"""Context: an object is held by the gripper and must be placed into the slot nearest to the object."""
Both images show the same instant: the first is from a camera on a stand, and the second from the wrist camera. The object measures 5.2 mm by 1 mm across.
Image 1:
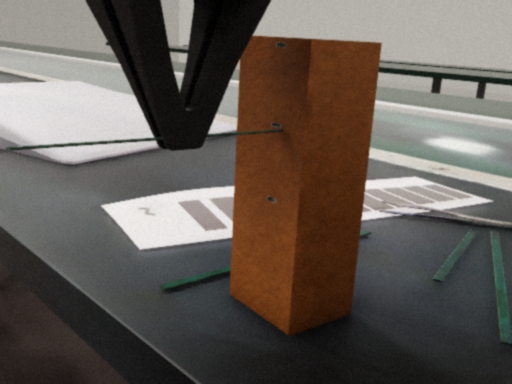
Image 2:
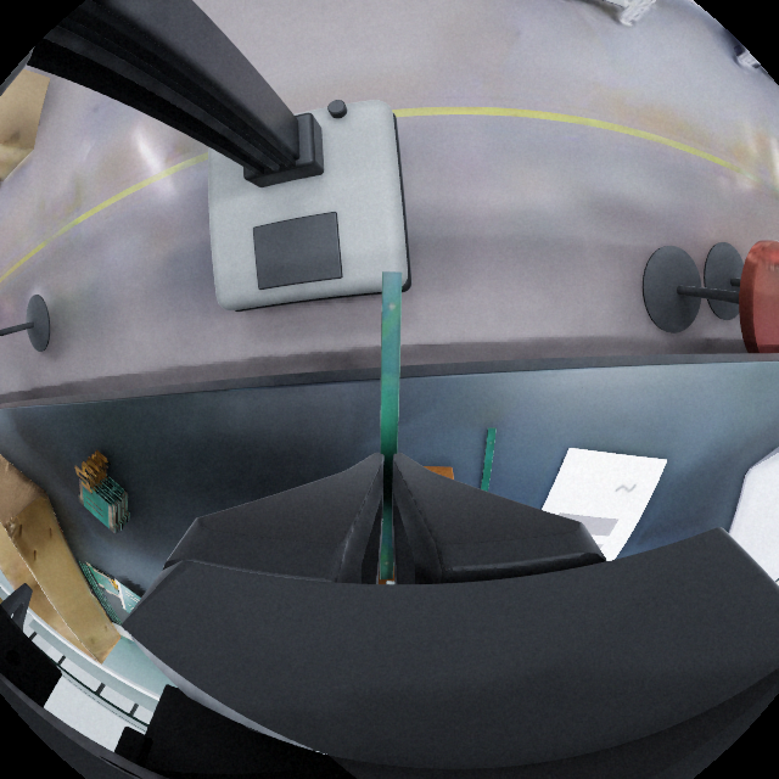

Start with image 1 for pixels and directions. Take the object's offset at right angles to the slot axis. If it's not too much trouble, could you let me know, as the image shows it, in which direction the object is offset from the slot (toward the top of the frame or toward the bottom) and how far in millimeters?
Toward the bottom of the frame, 2 mm
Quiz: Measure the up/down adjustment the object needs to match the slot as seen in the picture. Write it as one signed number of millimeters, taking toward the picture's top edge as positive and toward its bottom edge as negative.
+2 mm
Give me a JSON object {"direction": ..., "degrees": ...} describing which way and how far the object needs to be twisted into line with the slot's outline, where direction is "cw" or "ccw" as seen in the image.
{"direction": "cw", "degrees": 11}
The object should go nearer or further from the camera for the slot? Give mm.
Further, 3 mm.
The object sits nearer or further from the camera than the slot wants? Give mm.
Nearer, 3 mm.
